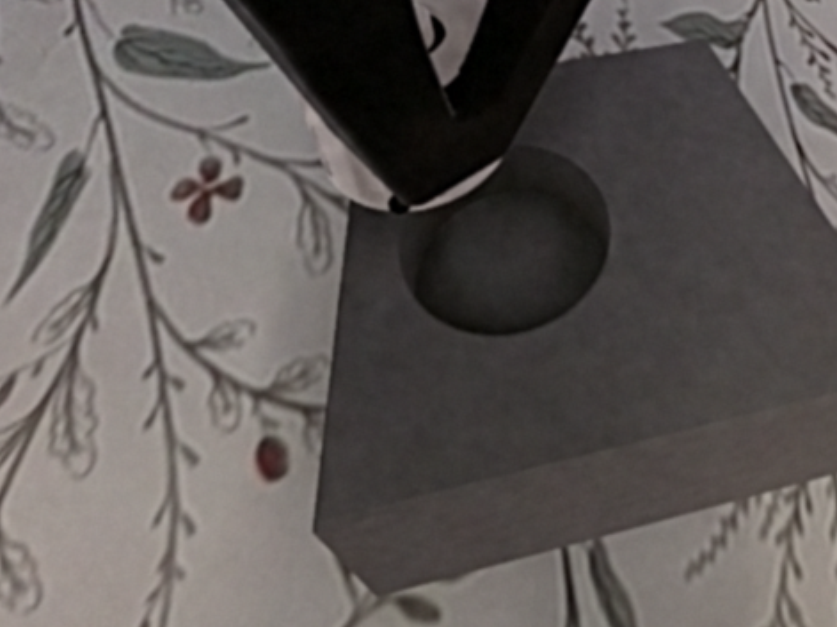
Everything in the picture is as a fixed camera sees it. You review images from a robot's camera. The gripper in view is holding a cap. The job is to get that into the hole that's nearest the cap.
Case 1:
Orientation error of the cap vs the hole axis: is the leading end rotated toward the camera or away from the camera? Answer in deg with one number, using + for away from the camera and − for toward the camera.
3
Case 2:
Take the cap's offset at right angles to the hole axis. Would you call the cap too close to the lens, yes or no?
No
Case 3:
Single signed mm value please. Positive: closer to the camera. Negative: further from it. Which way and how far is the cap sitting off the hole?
-16.2
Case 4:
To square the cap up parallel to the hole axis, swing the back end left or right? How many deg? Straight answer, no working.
0 degrees
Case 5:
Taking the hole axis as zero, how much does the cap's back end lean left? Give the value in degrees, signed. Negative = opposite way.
0
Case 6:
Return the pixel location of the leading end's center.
(420, 127)
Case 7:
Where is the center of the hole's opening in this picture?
(504, 226)
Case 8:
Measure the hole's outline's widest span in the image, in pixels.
216 px
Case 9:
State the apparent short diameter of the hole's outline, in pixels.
186 px
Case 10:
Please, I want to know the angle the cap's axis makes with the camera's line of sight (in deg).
42 degrees
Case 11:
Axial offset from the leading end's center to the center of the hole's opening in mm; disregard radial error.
6.1 mm
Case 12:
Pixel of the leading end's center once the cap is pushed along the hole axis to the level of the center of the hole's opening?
(426, 154)
